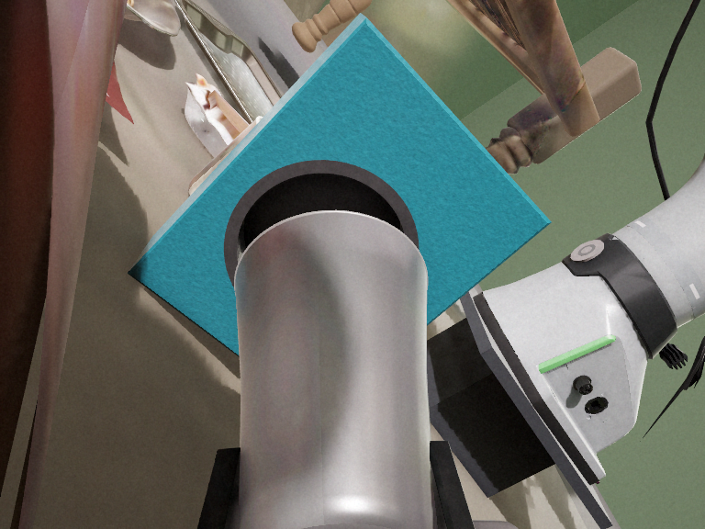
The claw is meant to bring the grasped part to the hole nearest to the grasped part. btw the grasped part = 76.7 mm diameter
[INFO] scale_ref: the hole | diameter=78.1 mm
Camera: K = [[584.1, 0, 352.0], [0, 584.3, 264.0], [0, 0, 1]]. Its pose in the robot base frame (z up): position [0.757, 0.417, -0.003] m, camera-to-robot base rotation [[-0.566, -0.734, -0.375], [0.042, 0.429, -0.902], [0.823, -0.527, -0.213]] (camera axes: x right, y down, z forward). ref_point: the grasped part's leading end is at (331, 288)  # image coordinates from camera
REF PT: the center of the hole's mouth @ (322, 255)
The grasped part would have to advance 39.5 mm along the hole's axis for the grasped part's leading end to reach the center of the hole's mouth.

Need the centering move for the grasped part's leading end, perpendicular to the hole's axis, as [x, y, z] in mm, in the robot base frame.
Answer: [-0.4, 0.0, -5.3]
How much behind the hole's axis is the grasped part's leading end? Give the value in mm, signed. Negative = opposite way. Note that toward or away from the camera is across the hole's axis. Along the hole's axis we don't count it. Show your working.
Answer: Leading end at (331, 288), hole at (322, 255)
Gap along the axis ≈ 39.5 mm
Pushed straight in, it lands at (330, 248)
Its miss has a component of 6.8 px toward the viewer
Scale that way ≈ 1.98 px/mm
Offset = 6.8 / 1.98 = 3.4 mm
=> -3.4
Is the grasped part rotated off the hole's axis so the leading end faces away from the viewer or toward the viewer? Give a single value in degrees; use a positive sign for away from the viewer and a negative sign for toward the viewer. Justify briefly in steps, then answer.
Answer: If it were straight, the grasped part would be seen about 28° from end-on
It's seen about 43° from end-on
Its tail end leans 43 - 28 = 15° away from the viewer, so its leading end points toward the viewer
=> -15
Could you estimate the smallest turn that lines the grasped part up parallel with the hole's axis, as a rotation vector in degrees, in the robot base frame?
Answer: [8, 0, -13]
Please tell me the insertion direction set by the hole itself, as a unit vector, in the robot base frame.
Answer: [0.00, -1.00, 0.00]
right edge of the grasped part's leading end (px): (427, 287)
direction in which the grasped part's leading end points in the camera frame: [-0.05, -0.65, 0.76]
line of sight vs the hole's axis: 25°
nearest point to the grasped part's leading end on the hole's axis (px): (321, 296)
